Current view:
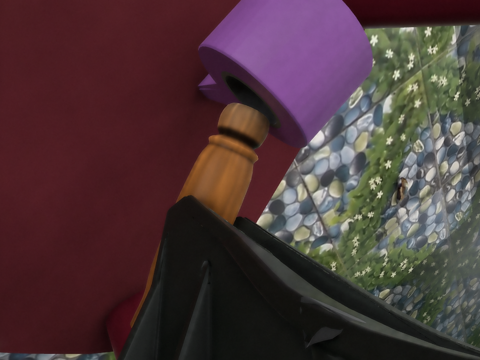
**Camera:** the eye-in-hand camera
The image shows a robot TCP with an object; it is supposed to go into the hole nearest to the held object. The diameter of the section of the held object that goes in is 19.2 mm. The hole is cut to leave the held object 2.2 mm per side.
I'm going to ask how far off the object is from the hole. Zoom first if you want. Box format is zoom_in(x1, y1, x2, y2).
zoom_in(170, 70, 340, 240)
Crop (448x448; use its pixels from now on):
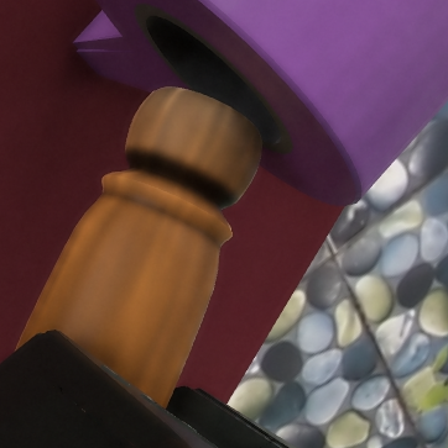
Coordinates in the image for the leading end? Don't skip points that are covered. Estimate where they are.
(209, 112)
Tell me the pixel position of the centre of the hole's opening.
(212, 81)
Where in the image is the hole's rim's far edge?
(201, 96)
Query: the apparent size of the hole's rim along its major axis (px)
182 px
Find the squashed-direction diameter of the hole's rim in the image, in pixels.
41 px
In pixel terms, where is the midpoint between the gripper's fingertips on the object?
(137, 352)
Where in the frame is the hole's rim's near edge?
(227, 64)
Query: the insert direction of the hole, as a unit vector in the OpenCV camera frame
[0.67, -0.75, 0.04]
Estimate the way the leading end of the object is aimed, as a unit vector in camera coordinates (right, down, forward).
[0.40, -0.91, 0.11]
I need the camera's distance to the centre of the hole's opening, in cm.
12.5 cm
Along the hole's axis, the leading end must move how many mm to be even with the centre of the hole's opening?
2 mm
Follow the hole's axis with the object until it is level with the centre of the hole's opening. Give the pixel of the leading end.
(221, 100)
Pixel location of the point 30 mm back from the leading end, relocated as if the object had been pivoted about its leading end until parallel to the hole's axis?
(63, 274)
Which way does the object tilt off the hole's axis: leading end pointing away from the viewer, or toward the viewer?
away
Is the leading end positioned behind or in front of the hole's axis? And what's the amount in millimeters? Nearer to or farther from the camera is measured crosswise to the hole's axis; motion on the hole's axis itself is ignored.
behind, 5 mm
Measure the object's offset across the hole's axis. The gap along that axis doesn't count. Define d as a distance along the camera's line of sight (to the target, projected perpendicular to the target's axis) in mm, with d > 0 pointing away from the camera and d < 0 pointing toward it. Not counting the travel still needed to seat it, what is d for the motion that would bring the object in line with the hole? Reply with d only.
-5
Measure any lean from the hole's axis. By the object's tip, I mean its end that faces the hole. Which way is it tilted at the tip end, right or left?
left
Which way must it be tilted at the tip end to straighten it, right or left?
right
